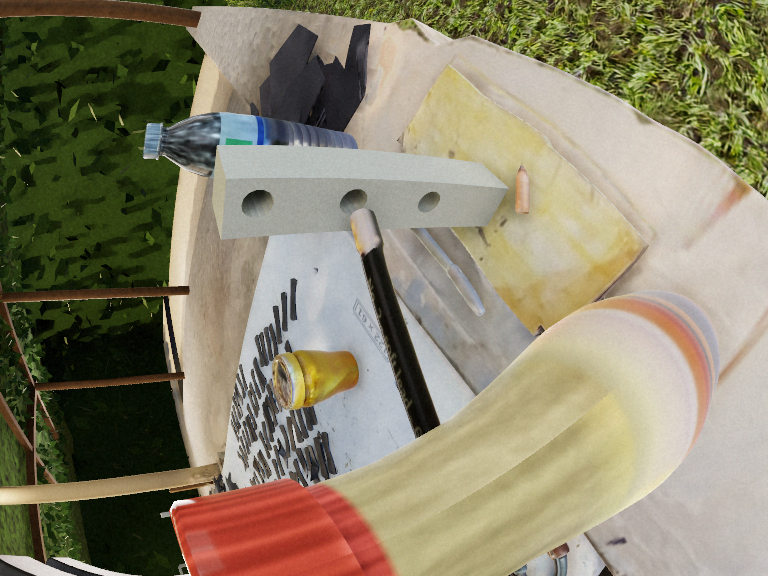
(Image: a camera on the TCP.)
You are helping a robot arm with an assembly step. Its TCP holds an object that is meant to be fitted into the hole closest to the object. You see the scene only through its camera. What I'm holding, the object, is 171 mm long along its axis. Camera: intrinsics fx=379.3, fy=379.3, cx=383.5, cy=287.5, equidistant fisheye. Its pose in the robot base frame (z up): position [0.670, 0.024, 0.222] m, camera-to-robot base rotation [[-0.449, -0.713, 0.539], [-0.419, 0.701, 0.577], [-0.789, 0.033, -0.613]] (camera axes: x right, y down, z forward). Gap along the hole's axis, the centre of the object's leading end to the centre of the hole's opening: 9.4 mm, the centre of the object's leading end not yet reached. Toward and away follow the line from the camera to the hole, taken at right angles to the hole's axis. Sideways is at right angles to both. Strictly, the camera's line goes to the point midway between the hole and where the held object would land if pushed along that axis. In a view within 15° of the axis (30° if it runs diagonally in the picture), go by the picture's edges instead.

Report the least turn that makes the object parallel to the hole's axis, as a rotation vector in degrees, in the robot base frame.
[0, -9, 8]
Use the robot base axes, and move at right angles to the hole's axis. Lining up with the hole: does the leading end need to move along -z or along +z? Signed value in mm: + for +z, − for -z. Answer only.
0.8
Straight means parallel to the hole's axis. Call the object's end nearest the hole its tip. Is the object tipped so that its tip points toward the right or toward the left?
Its tip points toward the right.
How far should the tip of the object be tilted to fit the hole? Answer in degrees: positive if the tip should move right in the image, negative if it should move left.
-12.0°
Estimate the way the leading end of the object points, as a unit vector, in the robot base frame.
[0.98, -0.14, -0.16]
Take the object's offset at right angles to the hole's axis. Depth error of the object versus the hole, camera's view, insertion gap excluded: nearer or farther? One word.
farther
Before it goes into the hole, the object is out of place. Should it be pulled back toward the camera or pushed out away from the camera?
Pulled back
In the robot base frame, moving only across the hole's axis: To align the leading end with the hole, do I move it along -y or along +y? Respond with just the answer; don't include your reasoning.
-y
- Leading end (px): [362, 216]
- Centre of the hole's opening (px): [353, 201]
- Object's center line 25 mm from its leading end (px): [375, 258]
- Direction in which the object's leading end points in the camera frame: [-0.25, -0.80, 0.55]
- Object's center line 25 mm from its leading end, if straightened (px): [387, 252]
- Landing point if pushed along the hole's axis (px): [353, 204]
